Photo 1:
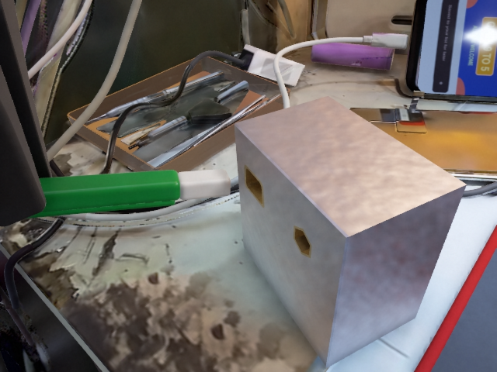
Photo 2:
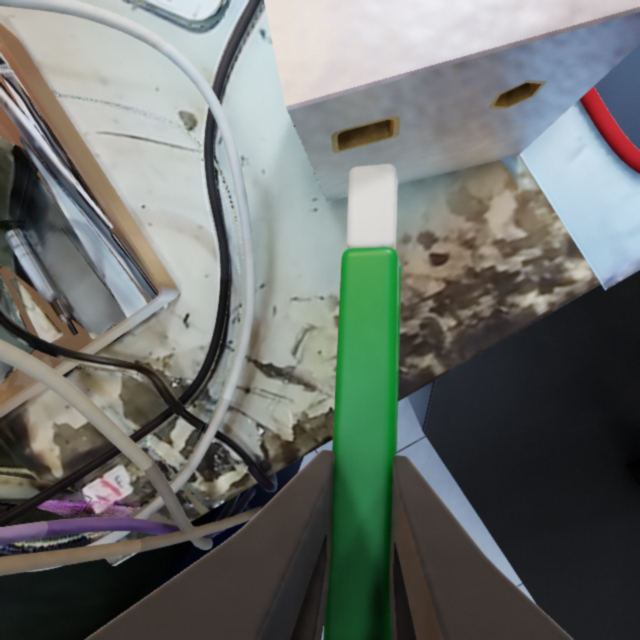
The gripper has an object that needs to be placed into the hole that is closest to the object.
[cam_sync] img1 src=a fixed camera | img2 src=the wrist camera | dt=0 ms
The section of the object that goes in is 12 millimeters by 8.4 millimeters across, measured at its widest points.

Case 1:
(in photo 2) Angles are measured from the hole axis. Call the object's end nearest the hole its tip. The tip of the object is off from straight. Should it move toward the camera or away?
toward
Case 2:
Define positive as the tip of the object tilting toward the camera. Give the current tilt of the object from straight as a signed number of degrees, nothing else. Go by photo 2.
-9.0
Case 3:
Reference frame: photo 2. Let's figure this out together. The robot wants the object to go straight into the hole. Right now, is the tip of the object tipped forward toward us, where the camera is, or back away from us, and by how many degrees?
Back away from us, 9.0 degrees.
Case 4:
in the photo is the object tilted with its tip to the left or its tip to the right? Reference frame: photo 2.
right
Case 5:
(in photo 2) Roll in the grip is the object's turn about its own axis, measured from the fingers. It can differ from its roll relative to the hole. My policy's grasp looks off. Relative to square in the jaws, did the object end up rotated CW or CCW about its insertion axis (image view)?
CCW
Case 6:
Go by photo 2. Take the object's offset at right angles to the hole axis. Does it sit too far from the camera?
No.
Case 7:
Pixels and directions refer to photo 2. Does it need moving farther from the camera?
Yes.
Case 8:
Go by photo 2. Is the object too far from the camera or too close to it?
Too close to the camera, by 5.3 mm.
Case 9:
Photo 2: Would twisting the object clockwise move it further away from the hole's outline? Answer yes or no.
No
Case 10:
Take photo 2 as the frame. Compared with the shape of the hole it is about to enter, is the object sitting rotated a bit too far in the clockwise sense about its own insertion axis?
No
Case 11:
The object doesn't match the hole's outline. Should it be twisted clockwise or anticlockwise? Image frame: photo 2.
clockwise
